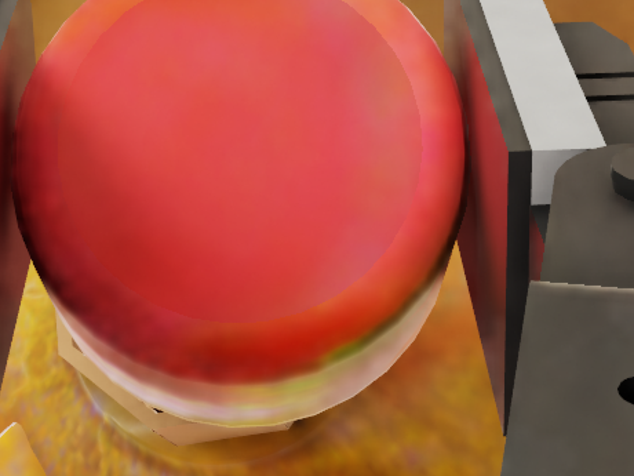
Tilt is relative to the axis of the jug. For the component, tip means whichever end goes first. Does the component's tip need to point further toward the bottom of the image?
No

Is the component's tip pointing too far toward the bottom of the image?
Yes

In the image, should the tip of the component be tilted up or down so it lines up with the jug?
up

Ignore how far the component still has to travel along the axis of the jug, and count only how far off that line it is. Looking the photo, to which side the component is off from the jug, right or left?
Right

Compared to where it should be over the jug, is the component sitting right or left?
right

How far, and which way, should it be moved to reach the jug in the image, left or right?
7.6 mm left

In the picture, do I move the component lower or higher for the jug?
Move it lower in the picture.

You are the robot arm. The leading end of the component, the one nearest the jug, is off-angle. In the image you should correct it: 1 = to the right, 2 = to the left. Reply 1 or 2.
1

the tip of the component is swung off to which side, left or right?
left
